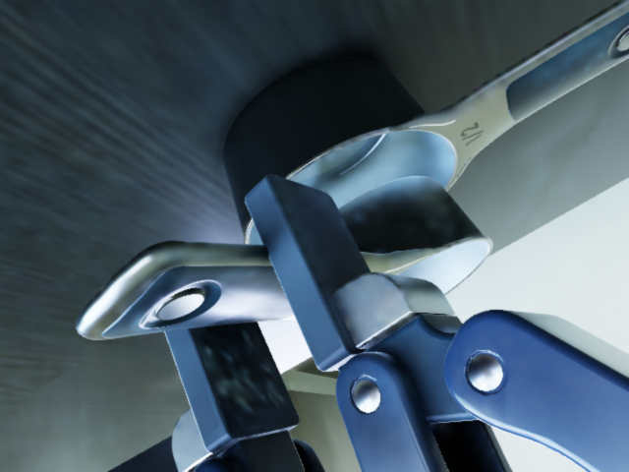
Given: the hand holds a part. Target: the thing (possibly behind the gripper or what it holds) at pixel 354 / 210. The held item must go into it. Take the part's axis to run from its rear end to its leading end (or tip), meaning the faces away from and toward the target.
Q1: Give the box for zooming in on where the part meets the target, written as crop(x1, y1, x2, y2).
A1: crop(160, 20, 490, 350)
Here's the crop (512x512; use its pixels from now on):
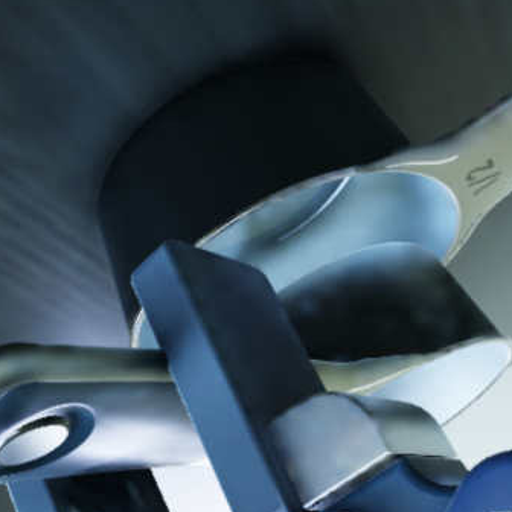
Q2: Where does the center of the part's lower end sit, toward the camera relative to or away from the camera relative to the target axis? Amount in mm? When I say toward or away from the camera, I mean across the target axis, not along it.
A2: away, 5.4 mm
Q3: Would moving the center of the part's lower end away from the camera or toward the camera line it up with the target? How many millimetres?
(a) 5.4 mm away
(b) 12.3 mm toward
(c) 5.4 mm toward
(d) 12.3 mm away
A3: c
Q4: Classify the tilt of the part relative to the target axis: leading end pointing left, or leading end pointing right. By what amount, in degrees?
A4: left, 4 deg
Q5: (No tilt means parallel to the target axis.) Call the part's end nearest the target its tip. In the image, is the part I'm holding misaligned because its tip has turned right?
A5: No
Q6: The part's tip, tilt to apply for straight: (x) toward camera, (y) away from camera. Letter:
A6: y
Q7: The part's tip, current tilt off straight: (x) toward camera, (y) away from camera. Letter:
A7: x
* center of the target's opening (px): [301, 295]
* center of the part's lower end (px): [318, 323]
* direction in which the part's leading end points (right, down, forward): [-0.46, -0.80, 0.39]
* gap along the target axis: 4.8 mm
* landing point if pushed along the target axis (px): [308, 305]
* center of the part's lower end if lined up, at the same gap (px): [312, 314]
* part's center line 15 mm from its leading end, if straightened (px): [350, 385]
